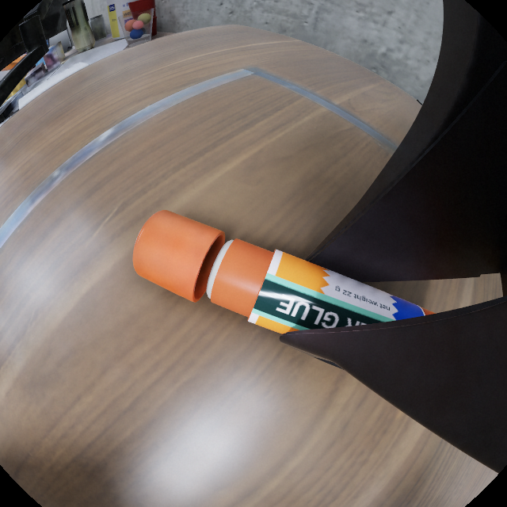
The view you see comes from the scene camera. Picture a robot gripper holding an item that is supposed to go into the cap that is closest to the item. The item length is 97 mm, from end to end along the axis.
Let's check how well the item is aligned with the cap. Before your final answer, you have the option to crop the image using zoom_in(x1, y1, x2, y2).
zoom_in(140, 130, 430, 420)
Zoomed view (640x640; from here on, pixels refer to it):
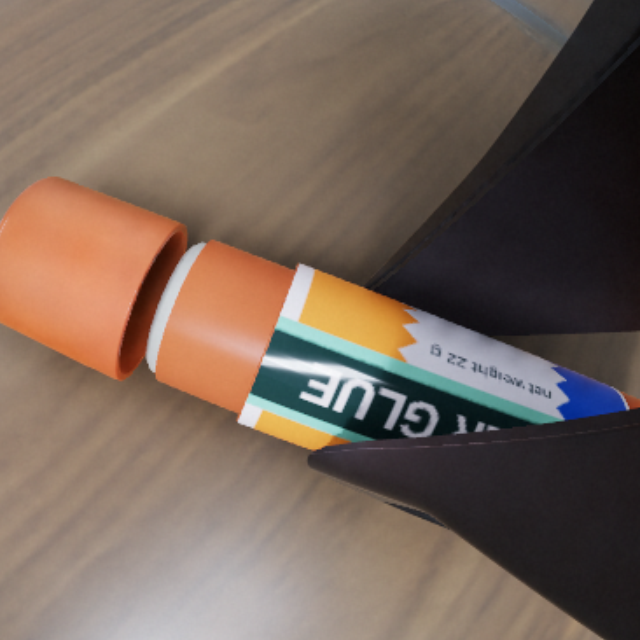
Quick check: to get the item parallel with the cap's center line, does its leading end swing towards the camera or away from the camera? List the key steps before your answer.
Leading end at [173, 305]
50 mm back along its center line: [451, 410]
If it were straight, that would be at [447, 411]
The difference has a component of 3.9 px towards the camera
At about 2.32 px/mm, that's 3.9 / 2.32 = 1.7 mm
Its back end leans asin(1.7 / 50) = 2° that way, so its leading end points away from the camera
Answer: towards
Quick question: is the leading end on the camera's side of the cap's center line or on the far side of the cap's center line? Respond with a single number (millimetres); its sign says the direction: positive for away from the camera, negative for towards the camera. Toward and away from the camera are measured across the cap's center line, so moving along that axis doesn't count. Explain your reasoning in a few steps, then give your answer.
Leading end at [173, 305], cap at [154, 303]
Gap along the axis ≈ 2.7 mm
Pushed straight in, it lands at [158, 298]
Its miss has a component of 2.2 px away from the camera
Scale that way ≈ 1.22 px/mm
Offset = 2.2 / 1.22 = 1.8 mm
Answer: 1.8
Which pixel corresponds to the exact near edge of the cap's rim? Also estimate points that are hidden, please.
[136, 296]
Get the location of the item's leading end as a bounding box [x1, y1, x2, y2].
[143, 240, 200, 369]
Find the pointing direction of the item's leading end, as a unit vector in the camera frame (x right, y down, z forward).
[-0.93, -0.36, 0.08]
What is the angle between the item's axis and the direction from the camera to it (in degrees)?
79
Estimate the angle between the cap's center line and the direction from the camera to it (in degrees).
78
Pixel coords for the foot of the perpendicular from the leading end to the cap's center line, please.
[169, 309]
